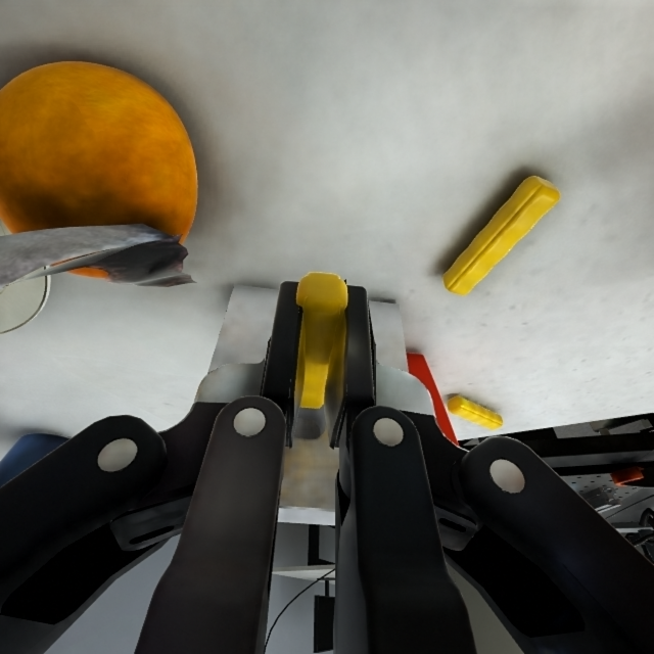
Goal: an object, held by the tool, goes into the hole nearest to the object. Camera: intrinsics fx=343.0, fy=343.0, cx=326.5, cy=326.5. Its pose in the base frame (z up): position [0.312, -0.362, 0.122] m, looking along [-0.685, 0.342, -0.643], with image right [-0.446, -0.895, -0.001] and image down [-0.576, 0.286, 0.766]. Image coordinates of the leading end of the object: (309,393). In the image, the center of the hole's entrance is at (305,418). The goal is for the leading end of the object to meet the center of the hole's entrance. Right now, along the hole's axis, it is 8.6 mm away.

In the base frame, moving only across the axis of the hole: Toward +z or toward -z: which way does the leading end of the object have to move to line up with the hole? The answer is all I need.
+z
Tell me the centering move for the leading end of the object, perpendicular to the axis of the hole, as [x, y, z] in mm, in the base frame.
[0.3, 0.4, 5.6]
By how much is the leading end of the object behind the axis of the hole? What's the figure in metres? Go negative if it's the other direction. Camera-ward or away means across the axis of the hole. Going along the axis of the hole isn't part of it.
0.006
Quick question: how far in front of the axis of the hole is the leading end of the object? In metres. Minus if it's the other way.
-0.006
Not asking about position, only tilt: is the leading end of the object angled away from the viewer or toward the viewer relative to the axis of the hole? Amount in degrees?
0 deg
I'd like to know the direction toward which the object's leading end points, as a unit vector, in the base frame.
[-0.84, 0.54, 0.00]
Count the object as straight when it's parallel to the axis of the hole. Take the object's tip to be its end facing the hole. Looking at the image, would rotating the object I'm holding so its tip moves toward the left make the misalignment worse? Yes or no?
No
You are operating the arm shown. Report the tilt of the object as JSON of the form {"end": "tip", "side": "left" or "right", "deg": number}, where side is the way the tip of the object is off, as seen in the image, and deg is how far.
{"end": "tip", "side": "right", "deg": 2}
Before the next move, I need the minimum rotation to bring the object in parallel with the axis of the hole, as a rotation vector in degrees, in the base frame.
[0, 0, -2]
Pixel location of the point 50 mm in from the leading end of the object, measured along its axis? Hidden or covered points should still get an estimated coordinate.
(323,294)
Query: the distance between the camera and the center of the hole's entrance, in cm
13.0 cm
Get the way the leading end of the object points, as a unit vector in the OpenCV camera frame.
[-0.11, 0.64, 0.76]
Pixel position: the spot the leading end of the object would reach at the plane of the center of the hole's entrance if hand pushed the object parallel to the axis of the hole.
(307,404)
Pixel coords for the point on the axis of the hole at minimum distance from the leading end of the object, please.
(308,407)
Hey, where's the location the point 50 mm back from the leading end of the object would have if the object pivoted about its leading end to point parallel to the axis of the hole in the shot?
(329,294)
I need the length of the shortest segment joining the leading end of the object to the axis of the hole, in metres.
0.006 m
